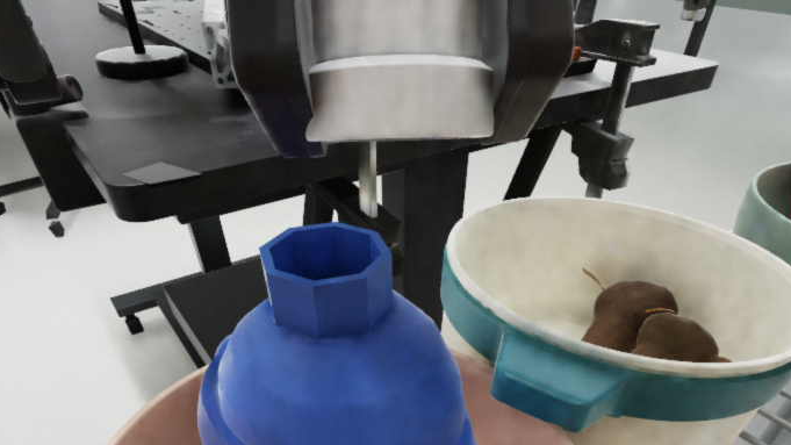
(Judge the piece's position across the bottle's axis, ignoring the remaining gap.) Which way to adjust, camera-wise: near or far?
Near.

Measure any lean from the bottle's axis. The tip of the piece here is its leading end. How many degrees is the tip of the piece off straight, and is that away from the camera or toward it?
18°, toward the camera

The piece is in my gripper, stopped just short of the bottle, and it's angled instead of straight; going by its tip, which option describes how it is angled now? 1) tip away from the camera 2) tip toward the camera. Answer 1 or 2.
2

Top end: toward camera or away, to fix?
toward

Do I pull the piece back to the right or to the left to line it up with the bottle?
left

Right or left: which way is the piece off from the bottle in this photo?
It's off to the right.
